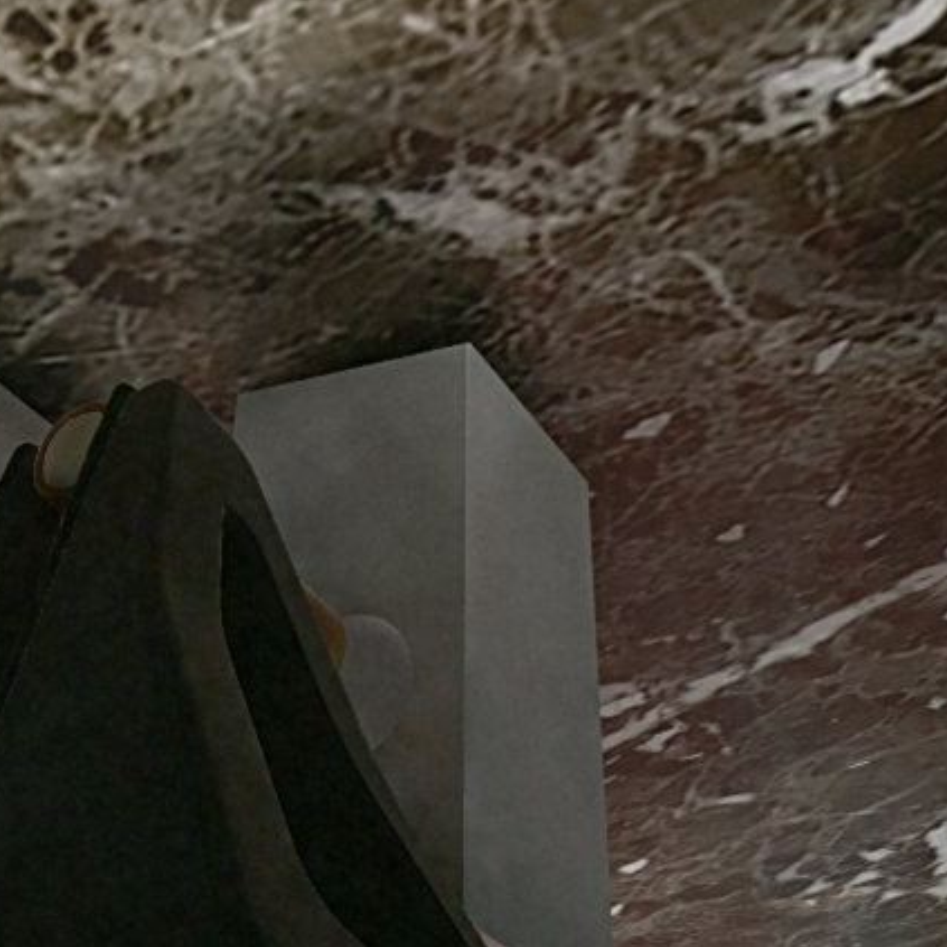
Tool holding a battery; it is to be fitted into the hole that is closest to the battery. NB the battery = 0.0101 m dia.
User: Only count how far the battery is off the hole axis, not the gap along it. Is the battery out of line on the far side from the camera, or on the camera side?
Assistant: On the far side from the camera, 4.2 mm.
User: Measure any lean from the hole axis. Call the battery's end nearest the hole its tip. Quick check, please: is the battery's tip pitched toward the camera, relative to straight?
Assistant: Yes
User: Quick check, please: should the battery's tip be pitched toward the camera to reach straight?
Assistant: No
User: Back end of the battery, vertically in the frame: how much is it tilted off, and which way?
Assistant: 1.8°, up
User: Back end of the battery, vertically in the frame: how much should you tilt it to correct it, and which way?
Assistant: 1.8°, down
